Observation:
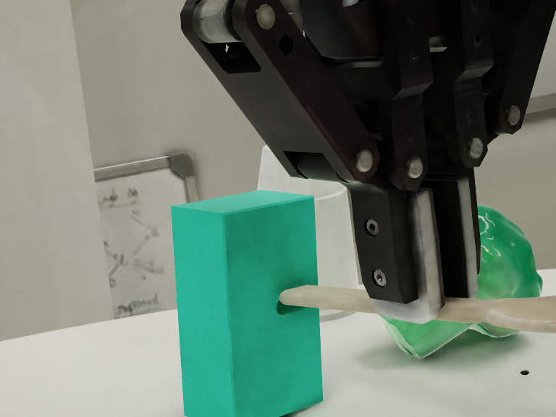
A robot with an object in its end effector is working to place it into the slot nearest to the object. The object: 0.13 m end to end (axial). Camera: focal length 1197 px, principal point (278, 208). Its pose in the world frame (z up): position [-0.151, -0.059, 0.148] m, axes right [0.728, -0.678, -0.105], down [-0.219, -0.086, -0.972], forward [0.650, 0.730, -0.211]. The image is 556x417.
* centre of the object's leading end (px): (294, 294)
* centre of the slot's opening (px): (293, 303)
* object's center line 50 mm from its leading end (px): (408, 303)
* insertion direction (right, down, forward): [-0.68, -0.09, 0.73]
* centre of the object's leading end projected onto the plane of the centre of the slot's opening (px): (289, 293)
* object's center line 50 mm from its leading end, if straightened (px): (413, 318)
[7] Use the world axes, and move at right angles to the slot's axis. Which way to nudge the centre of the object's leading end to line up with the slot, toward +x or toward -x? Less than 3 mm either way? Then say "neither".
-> neither
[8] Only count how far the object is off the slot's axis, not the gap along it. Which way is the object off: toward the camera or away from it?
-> Toward the camera, 2.4 mm.
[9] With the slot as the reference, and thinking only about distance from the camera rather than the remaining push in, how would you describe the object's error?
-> Closer to the camera than the target
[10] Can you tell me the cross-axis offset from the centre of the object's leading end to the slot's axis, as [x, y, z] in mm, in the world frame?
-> [1.0, 0.0, -3.7]
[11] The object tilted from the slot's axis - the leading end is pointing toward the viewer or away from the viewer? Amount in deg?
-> away, 4°
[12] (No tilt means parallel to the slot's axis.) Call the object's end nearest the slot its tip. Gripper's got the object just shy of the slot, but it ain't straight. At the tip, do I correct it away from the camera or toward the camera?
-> Toward
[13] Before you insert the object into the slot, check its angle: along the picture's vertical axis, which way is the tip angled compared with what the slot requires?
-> Down
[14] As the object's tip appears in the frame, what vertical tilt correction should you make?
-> Tip tilted up
